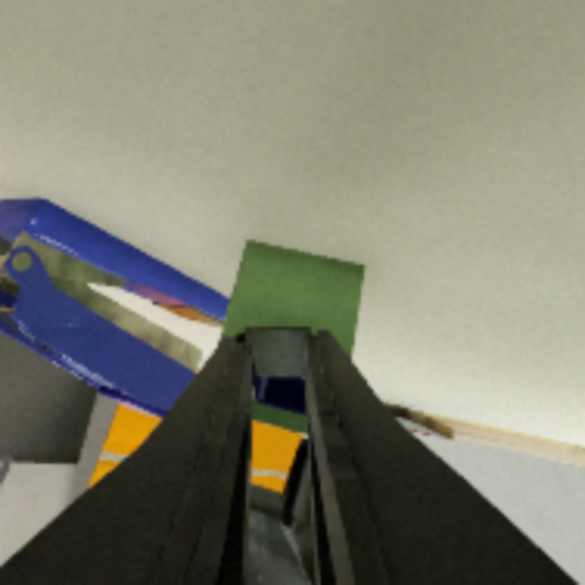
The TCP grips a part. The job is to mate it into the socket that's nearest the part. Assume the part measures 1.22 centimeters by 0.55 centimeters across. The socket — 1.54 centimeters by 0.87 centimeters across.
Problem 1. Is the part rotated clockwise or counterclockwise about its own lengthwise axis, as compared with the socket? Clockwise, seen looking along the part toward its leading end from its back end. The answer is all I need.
Counterclockwise
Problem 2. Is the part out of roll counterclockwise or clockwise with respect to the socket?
Counterclockwise
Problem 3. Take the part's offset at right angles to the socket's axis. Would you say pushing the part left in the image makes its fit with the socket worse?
Yes
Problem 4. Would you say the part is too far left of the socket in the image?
Yes
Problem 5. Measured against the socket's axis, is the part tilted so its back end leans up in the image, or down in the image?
Up
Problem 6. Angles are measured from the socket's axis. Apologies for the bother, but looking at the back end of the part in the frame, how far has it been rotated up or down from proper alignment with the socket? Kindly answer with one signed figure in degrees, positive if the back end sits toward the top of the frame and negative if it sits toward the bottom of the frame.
+9°
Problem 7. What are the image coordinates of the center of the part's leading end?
(280, 387)
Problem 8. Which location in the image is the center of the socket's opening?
(292, 387)
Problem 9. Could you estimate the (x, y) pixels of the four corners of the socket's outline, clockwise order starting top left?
(266, 361), (325, 376), (319, 415), (257, 399)
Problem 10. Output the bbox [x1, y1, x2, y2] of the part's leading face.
[254, 374, 306, 400]
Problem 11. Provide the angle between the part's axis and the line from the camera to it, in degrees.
13 deg
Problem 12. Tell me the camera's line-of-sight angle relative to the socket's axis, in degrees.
4 deg
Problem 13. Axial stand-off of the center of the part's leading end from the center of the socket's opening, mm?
Hard to tell when looking along the axis: about 0 to 11 mm. A look from the side would help.
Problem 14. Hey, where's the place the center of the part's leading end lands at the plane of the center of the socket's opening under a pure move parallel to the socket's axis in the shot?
(280, 389)
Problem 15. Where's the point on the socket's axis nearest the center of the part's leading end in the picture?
(292, 385)
